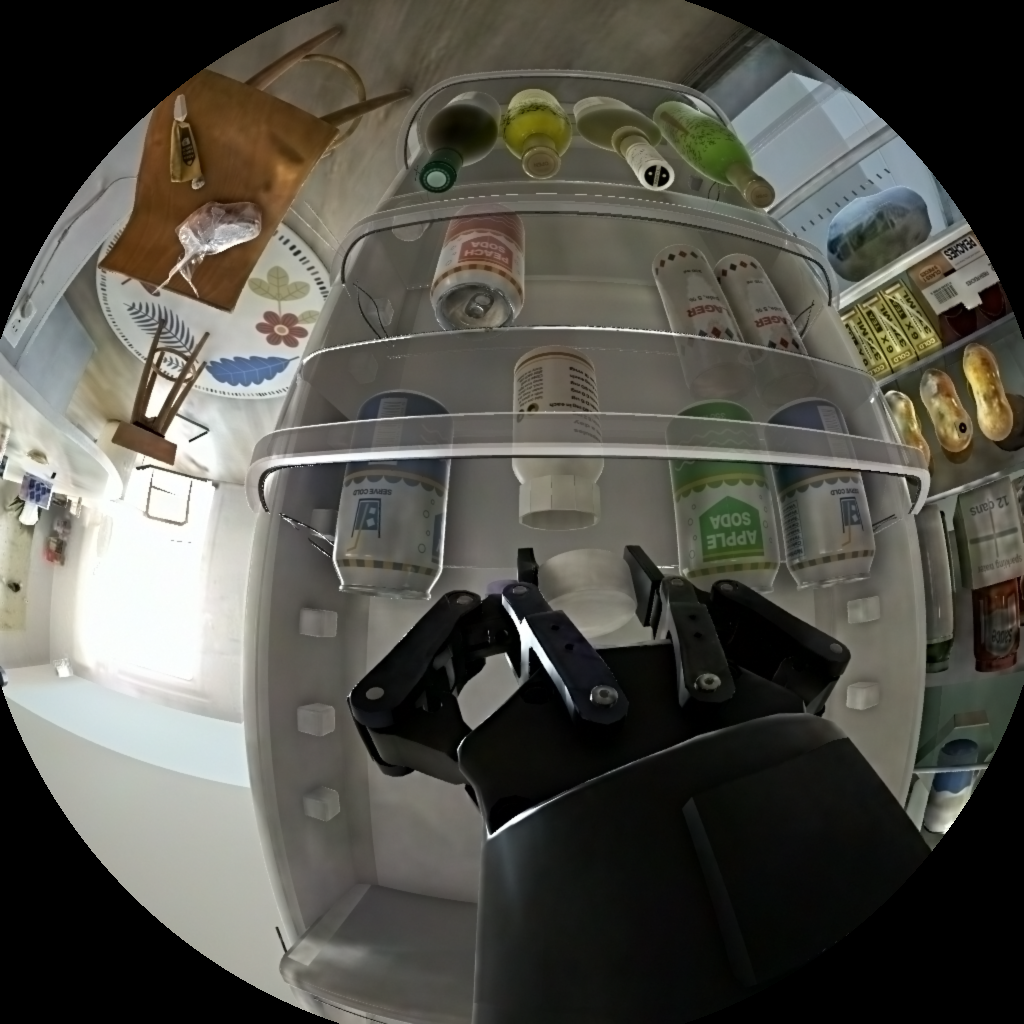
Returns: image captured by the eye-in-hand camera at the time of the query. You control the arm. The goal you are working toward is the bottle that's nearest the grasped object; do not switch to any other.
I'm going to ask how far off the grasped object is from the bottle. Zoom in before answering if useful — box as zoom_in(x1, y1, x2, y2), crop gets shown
zoom_in(440, 430, 680, 670)
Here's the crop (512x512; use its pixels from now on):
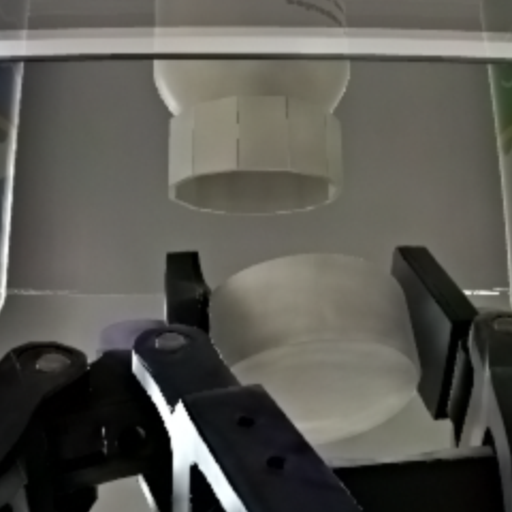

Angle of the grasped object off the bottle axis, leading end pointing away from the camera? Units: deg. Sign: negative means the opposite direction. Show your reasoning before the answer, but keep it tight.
If it were straight, the grasped object would be seen about 84° from end-on
It's seen about 56° from end-on
Its rear end leans 84 - 56 = 28° towards the camera, so its leading end points away from the camera
So: 28

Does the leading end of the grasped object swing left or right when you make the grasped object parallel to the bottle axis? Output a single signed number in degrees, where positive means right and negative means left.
6

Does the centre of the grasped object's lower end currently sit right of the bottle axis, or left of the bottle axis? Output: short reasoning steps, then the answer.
Leading end at [300, 320], bottle at [254, 194]
Gap along the axis ≈ 27.4 mm
Pushed straight on, it lands at [298, 192]
Its miss has a component of 44.3 px right
Scale that way ≈ 4.65 px/mm
Offset = 44.3 / 4.65 = 9.5 mm
So: Right
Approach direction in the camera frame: [0.03, -0.96, 0.28]
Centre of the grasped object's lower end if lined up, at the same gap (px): [254, 321]
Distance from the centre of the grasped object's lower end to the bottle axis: 9.6 mm
